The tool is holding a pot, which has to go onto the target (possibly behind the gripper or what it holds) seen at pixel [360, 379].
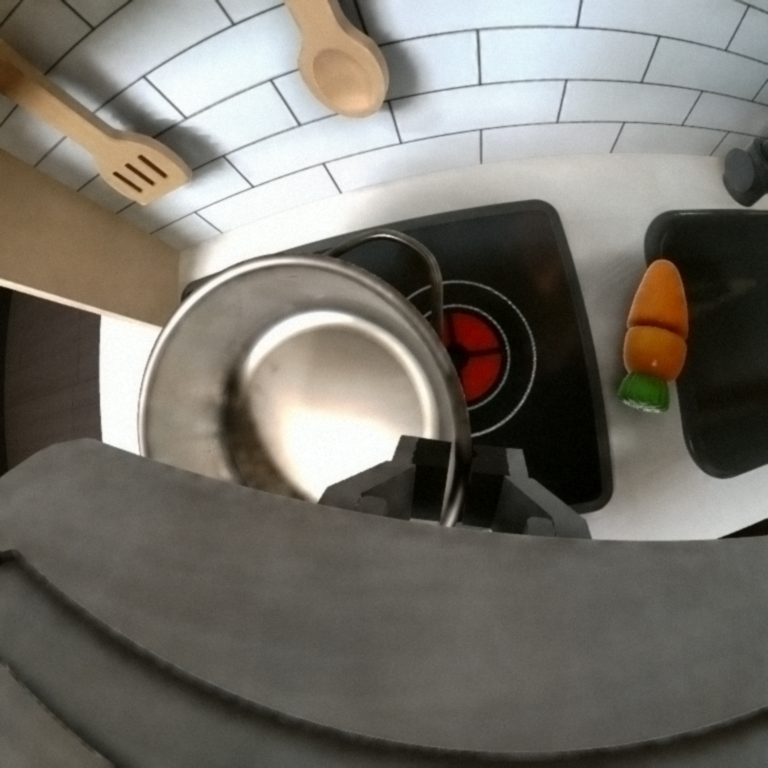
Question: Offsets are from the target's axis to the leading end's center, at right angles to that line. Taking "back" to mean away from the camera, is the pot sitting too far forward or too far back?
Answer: too far forward
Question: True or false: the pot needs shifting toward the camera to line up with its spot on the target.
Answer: False
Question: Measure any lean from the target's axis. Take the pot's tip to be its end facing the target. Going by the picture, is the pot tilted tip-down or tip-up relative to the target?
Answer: tip-up
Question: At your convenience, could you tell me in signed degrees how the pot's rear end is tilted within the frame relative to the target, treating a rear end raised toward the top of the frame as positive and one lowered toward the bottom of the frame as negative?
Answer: -5°
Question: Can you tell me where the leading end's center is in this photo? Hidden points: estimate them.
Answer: x=325, y=427
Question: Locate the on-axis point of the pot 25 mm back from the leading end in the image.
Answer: x=302, y=435
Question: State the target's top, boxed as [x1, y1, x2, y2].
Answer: [185, 207, 603, 530]
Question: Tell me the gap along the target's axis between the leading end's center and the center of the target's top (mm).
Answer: 57.4 mm
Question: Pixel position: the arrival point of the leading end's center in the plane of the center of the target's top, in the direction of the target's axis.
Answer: x=361, y=425
